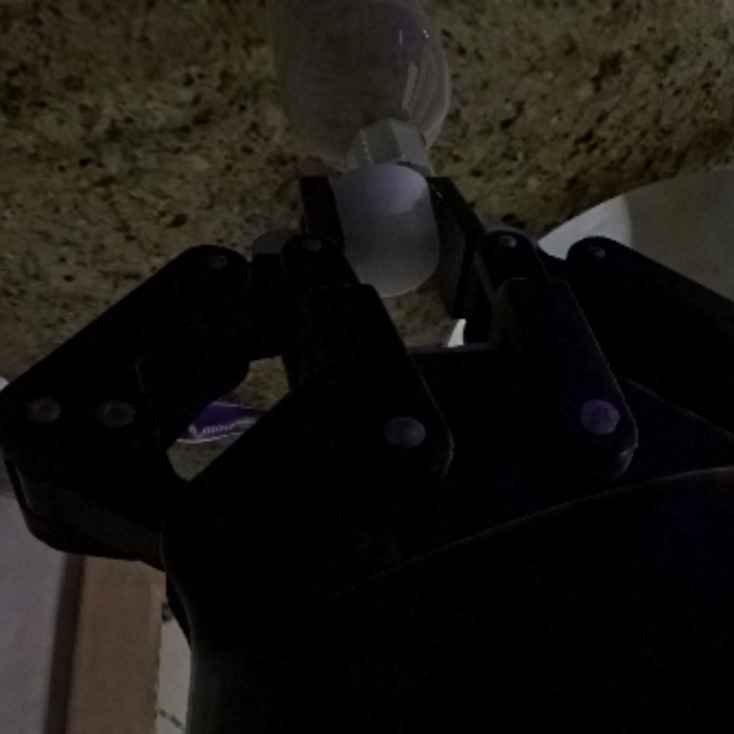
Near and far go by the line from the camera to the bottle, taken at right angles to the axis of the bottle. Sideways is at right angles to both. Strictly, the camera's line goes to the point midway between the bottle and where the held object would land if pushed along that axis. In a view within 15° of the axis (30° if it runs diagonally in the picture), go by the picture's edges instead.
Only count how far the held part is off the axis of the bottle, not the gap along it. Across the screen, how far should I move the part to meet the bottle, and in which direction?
6.6 mm to the right

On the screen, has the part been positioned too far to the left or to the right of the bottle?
It has been positioned too far to the left.

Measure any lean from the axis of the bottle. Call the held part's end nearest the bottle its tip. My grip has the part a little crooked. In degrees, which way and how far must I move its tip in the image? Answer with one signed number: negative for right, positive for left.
4.4°

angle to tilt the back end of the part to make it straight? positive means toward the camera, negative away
+8.5°

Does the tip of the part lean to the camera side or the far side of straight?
It leans to the camera side, by 8.5°.

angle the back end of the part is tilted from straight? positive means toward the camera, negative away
-8.5°

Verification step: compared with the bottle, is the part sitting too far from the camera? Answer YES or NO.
NO

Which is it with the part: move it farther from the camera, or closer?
Move it farther from the camera, 3.8 mm.
